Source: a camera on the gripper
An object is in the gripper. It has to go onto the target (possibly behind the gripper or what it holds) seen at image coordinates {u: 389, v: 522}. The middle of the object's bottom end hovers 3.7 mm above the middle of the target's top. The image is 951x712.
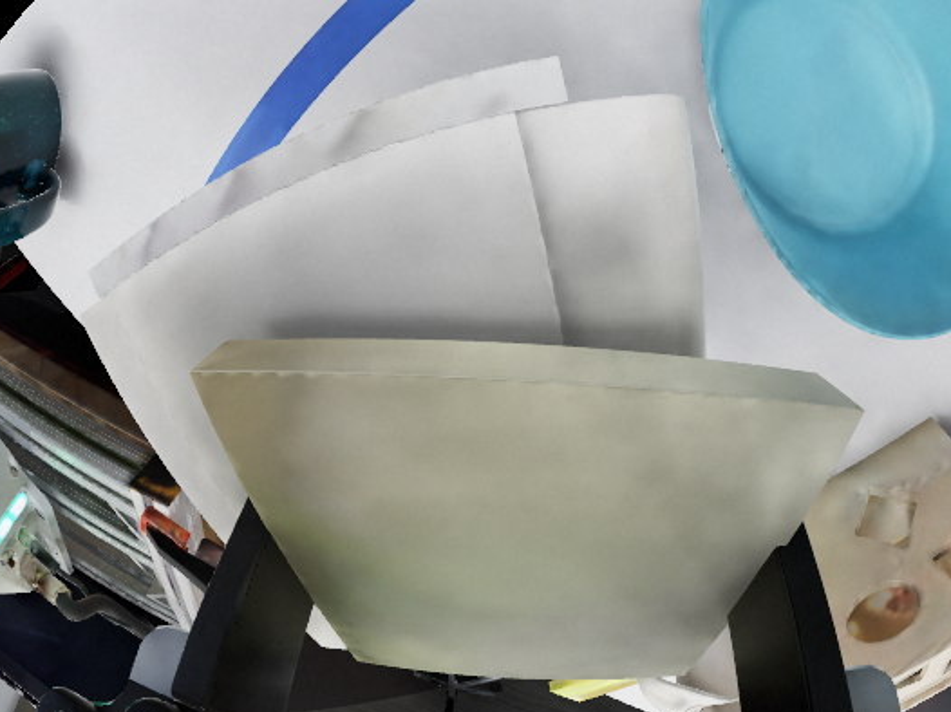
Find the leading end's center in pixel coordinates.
(518,551)
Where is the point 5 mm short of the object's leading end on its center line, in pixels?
(517,576)
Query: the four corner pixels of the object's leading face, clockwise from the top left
(225,338), (825,354), (672,642), (364,631)
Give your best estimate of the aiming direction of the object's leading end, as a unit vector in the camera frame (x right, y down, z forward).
[0.03, -0.64, 0.77]
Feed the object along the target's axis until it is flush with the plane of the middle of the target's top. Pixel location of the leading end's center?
(519,535)
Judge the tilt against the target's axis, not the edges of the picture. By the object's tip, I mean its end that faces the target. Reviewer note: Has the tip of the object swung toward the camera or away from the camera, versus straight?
The tip has swung 2.9° toward the camera.
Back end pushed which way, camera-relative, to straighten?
Toward the camera.
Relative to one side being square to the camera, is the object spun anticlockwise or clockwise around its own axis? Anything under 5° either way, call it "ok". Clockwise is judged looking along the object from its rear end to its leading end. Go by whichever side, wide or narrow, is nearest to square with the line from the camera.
ok
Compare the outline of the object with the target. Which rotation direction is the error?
Clockwise
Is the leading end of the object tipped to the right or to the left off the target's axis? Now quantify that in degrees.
Left, 1.0°
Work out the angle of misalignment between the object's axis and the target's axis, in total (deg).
3.1°
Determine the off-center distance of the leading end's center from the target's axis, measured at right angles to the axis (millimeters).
23.5 mm
